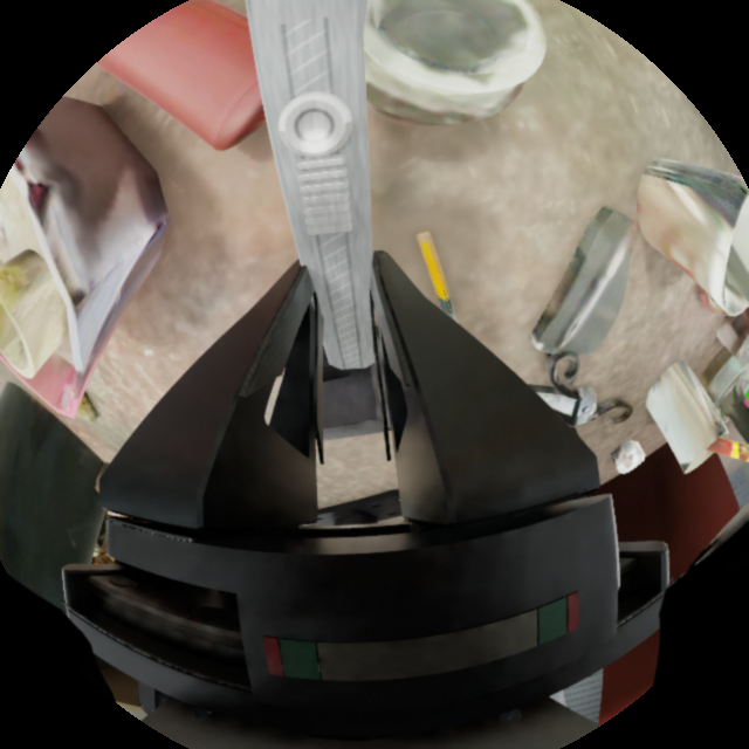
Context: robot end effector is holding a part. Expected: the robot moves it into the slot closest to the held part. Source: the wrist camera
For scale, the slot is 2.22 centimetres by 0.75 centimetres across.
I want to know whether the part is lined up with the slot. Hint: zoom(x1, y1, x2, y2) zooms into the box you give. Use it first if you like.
zoom(190, 230, 420, 460)
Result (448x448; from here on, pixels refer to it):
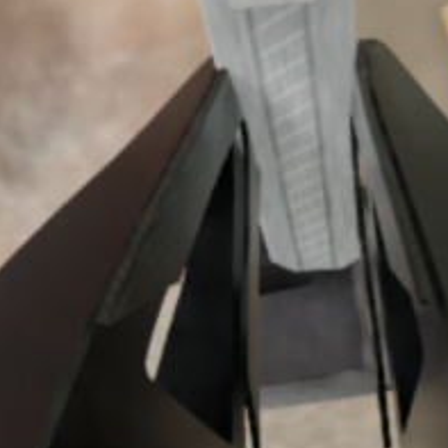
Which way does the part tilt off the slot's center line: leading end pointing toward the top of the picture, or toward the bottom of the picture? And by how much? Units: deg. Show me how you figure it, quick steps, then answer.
Leading end at [318, 260]
50 mm back along its center line: [294, 99]
If it were straight, that would be at [221, 153]
The difference has a component of 50.7 px toward the top of the picture
At about 5.21 px/mm, that's 50.7 / 5.21 = 9.7 mm
Its back end leans asin(9.7 / 50) = 11° that way, so its leading end points toward the bottom of the picture
Answer: down, 11°
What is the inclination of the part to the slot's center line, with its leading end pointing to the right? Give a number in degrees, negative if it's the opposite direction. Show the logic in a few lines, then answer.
Leading end at [318, 260]
50 mm back along its center line: [294, 99]
If it were straight, that would be at [221, 153]
The difference has a component of 63.2 px to the right
At about 5.82 px/mm, that's 63.2 / 5.82 = 10.9 mm
Its back end leans asin(10.9 / 50) = 13° that way, so its leading end points to the left
Answer: -13
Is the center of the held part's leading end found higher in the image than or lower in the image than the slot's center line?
higher
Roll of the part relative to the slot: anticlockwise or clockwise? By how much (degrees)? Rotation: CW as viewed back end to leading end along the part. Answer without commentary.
clockwise, 3°
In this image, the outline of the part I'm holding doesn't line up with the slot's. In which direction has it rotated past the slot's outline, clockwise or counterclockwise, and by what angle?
Clockwise, 3°.
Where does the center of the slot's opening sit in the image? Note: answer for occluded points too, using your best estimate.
[270, 278]
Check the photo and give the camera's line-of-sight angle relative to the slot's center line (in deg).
29°
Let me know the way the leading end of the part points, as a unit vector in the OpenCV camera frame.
[0.02, 0.49, 0.87]
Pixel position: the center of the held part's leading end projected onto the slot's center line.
[264, 274]
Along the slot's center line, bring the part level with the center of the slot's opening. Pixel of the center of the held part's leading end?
[322, 265]
